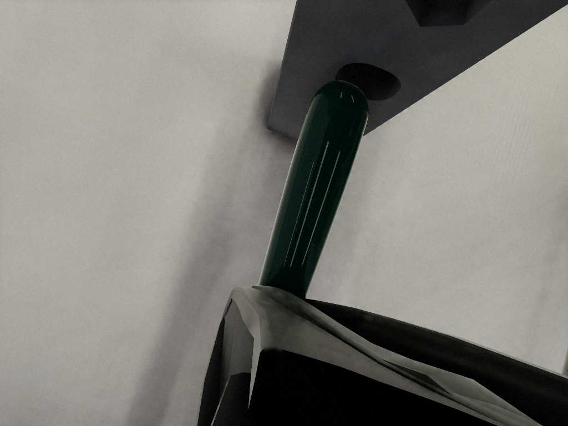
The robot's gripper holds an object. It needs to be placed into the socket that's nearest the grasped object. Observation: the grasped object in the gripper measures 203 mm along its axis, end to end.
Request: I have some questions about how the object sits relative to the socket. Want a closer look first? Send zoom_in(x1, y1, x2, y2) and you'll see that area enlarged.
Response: zoom_in(160, 20, 470, 330)
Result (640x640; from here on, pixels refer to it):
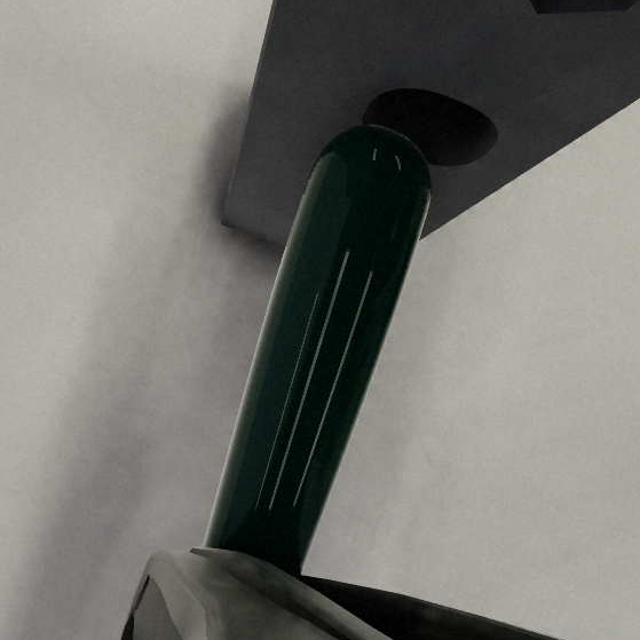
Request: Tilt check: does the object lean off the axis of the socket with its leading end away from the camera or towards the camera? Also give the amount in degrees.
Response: Towards, 3 degrees
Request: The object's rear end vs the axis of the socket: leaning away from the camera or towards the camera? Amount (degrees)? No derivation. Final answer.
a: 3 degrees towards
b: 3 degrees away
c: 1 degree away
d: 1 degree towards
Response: b
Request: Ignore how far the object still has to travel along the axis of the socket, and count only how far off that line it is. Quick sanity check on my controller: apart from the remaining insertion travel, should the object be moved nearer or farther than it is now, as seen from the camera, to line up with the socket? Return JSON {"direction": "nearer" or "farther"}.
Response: {"direction": "farther"}
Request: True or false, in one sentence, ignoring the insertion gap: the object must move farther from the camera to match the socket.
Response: True, it must move farther from the camera.
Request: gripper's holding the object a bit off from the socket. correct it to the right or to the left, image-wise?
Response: to the right
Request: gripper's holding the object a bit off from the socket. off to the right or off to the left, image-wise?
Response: to the left
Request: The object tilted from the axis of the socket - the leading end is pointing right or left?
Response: Right
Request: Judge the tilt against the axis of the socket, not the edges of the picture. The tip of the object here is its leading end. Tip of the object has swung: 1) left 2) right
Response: 2
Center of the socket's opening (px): [427, 131]
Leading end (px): [386, 134]
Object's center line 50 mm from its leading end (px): [265, 512]
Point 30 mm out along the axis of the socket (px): [367, 355]
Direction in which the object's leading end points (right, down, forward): [0.30, -0.95, -0.02]
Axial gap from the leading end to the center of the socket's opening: 3 mm
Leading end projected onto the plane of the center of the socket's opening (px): [391, 114]
